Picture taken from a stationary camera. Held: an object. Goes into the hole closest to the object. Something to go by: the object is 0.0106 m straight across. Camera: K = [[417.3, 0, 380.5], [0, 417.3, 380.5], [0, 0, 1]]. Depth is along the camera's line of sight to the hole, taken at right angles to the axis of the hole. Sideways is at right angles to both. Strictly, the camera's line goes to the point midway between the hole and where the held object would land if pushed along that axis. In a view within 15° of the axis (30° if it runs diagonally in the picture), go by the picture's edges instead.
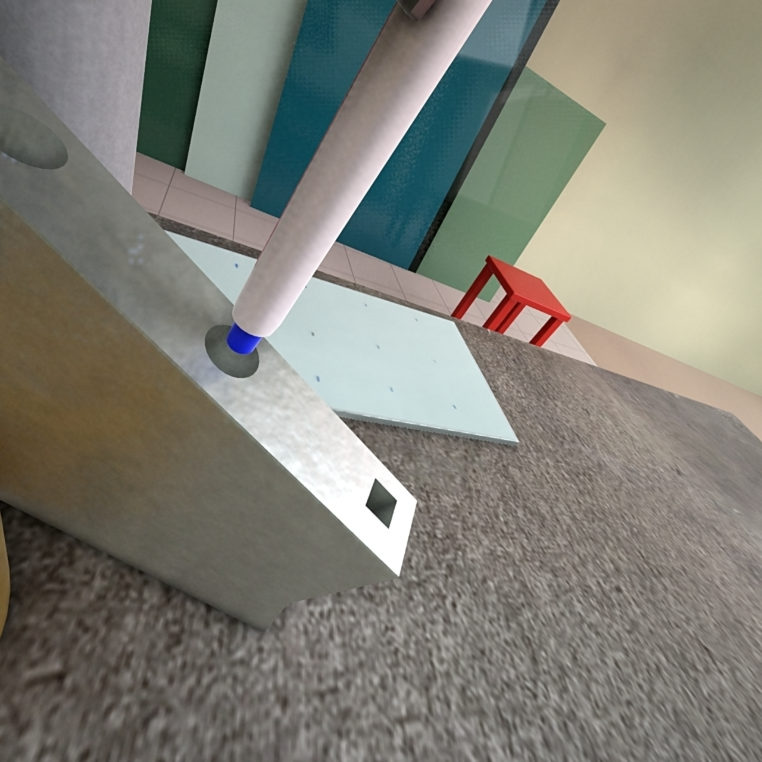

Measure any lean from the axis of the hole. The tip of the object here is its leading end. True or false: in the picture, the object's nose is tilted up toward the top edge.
False

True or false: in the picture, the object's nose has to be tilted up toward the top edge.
True

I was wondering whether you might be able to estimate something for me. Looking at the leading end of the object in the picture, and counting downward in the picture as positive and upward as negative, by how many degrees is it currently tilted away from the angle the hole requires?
+13.9°

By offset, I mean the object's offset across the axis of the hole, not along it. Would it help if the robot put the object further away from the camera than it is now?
No

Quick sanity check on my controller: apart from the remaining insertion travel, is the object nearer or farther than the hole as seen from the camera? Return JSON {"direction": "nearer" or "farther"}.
{"direction": "farther"}

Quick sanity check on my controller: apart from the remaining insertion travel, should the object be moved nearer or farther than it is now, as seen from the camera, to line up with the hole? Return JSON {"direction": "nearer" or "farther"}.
{"direction": "nearer"}
